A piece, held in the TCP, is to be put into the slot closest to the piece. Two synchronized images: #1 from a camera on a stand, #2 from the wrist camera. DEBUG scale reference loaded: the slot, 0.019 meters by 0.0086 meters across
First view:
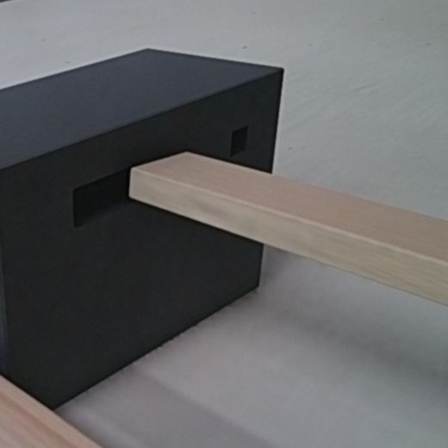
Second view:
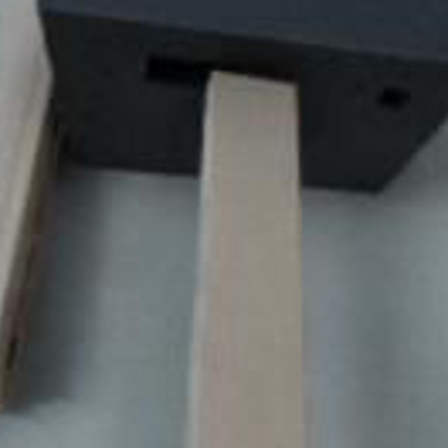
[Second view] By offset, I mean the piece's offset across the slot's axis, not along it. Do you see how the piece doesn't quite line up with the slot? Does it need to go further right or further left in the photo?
It needs to go further left.
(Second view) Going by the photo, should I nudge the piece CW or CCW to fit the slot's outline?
Nudge it 4° CCW.
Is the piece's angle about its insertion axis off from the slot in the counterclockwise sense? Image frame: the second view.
No.
